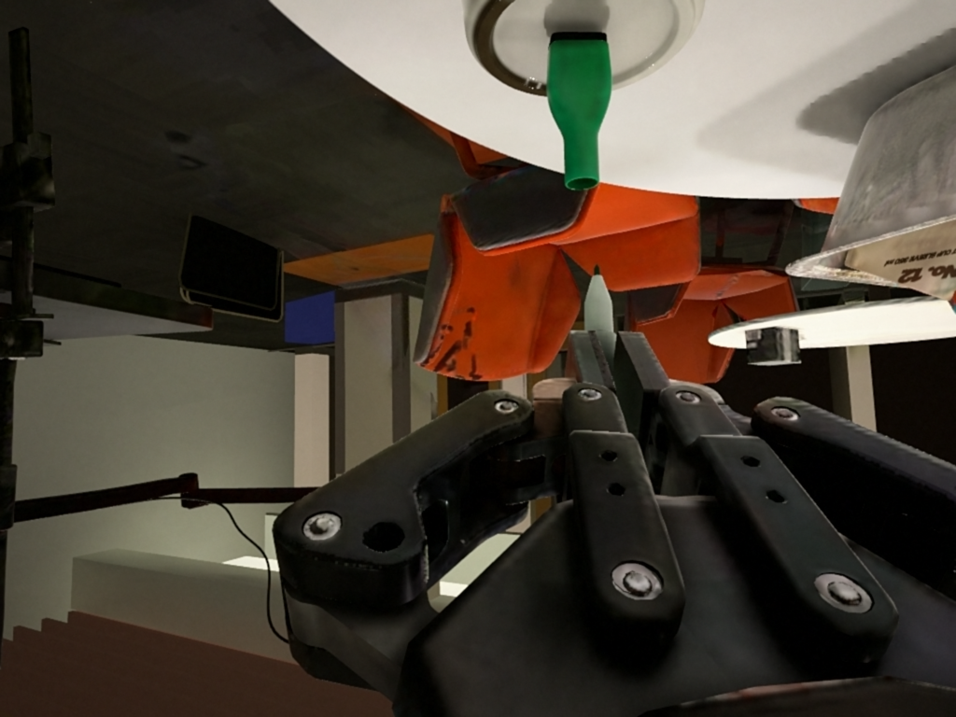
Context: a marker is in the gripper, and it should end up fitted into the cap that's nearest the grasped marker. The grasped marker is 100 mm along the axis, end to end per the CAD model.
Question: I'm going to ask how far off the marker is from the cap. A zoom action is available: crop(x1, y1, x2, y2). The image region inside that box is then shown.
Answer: crop(440, 160, 700, 420)
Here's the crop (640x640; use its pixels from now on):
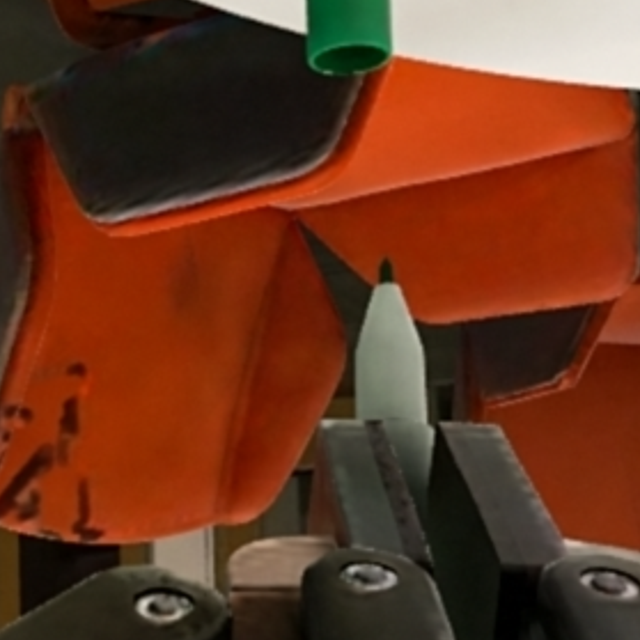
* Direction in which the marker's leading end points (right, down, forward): [0.03, -0.95, 0.32]
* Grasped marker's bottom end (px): (385, 253)
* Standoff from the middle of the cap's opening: 24 mm
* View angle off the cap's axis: 68°
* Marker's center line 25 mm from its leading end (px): (391, 434)
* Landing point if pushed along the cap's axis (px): (378, 72)
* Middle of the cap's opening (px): (350, 59)
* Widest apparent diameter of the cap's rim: 74 px
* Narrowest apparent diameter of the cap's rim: 28 px
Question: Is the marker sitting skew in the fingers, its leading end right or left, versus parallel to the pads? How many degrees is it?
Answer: 0°
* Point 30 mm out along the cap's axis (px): (358, 290)
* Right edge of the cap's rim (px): (387, 55)
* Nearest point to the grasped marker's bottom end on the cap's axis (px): (356, 244)
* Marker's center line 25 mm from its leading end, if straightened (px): (392, 446)
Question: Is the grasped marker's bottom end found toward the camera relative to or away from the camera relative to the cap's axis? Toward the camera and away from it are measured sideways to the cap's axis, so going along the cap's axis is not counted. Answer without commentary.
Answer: Away
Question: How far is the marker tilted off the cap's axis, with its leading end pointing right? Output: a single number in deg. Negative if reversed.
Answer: 0
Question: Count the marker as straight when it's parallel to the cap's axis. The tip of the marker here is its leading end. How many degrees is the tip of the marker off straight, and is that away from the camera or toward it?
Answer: 14°, away from the camera
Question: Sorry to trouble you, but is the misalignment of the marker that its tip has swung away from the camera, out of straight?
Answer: Yes
